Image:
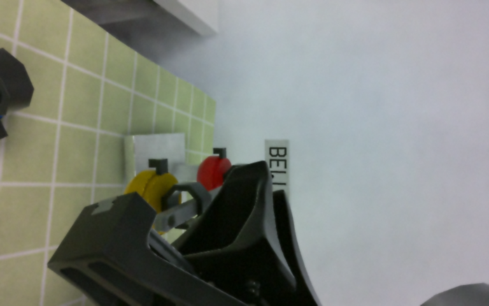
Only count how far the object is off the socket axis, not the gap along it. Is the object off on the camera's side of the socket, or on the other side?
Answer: the other side
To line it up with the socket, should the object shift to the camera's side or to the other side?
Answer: the camera's side
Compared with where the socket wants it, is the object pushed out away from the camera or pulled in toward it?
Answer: Pushed out
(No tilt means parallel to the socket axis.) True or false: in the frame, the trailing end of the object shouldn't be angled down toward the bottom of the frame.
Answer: False
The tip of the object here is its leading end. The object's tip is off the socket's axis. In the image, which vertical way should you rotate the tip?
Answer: Up
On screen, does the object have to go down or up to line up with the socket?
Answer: Up
